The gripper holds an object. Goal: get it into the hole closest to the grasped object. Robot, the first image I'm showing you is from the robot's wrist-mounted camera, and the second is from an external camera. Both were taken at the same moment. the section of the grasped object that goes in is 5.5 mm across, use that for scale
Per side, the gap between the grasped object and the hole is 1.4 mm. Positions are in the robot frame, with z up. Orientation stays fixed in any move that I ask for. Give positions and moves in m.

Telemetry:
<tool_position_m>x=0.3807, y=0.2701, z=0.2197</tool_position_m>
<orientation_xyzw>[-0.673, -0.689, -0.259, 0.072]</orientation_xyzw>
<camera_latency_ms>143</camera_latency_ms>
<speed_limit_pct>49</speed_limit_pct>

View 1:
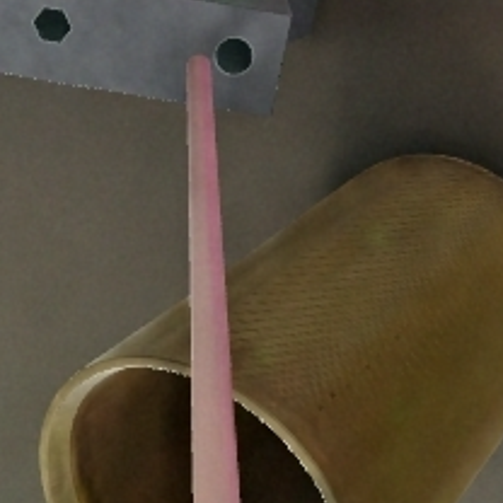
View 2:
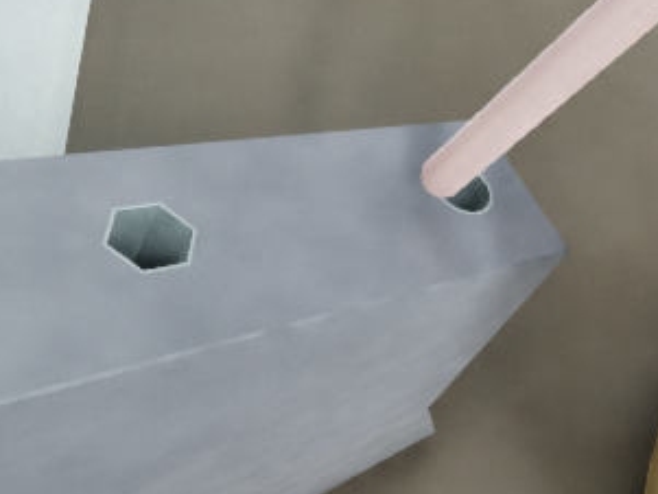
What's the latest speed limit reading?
49%
